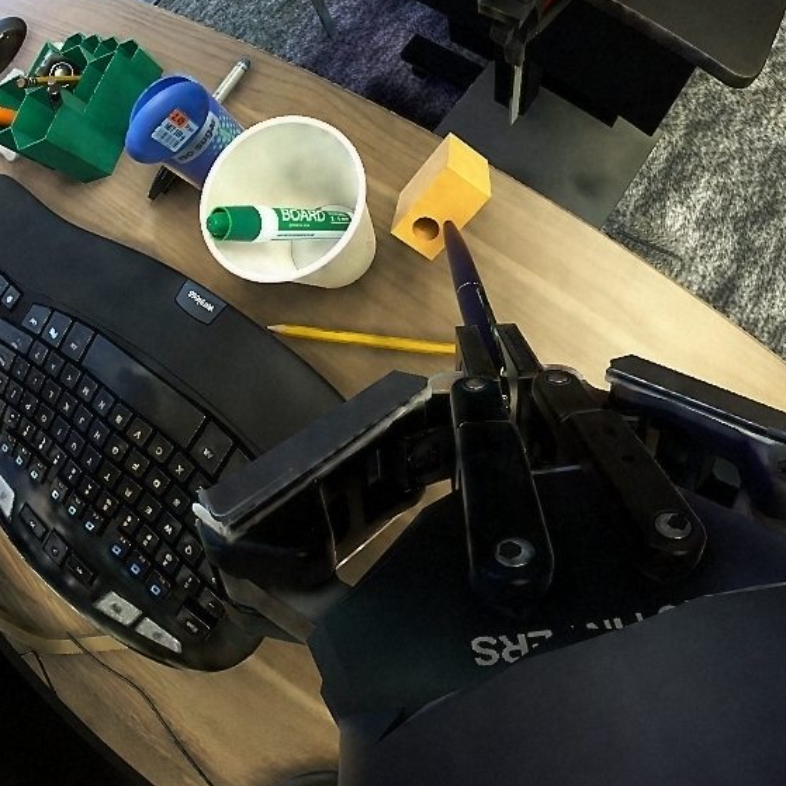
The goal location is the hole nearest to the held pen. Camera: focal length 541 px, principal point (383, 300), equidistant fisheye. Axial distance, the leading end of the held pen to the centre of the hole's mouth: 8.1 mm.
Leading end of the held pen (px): (448, 224)
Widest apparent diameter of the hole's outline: 27 px
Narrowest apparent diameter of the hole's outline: 24 px
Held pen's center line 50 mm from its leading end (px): (463, 270)
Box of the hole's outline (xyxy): [412, 217, 439, 240]
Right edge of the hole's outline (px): (439, 230)
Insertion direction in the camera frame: [0.13, -0.59, 0.80]
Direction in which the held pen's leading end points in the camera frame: [-0.01, -0.49, 0.87]
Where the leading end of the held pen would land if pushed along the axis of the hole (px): (449, 217)
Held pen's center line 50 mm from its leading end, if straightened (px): (444, 283)

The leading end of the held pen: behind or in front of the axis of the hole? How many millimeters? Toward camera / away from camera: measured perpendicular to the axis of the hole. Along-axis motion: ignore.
In front, 8.1 mm

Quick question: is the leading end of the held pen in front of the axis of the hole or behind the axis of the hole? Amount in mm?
In front, 8.1 mm

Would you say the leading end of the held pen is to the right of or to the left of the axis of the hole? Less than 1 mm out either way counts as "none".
Right

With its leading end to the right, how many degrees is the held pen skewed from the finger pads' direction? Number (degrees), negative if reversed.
-0.2

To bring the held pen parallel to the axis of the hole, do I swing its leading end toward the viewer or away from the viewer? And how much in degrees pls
Toward, 7.7°

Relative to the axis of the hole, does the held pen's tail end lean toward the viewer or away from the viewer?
Toward
